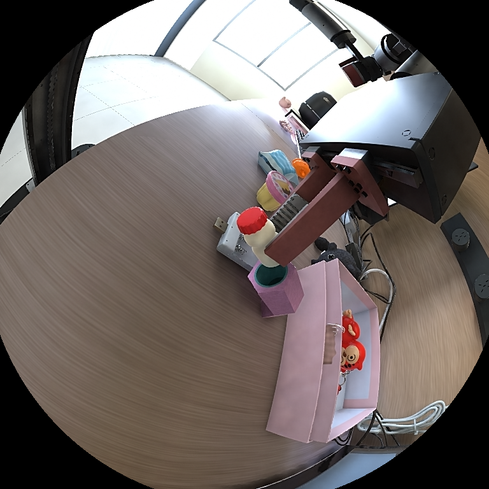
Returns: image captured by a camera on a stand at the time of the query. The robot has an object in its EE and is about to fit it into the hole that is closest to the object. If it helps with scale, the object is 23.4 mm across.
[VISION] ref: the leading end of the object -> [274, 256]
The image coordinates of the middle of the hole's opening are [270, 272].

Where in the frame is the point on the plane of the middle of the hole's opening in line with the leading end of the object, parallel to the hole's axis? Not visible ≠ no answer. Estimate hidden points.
[275, 259]
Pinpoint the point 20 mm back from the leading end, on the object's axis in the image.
[264, 240]
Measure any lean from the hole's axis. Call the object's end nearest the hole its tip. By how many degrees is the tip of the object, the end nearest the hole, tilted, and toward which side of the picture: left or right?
5.1° to the right
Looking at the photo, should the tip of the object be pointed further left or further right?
It should be pointed further left.
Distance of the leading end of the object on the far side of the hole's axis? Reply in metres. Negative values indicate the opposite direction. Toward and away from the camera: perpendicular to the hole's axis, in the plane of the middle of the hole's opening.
+0.0100
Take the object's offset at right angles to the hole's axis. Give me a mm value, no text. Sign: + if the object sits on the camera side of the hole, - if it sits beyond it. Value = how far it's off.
-10.0
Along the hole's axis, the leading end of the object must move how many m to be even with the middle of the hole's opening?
0.0039 m
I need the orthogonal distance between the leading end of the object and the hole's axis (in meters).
0.0129 m
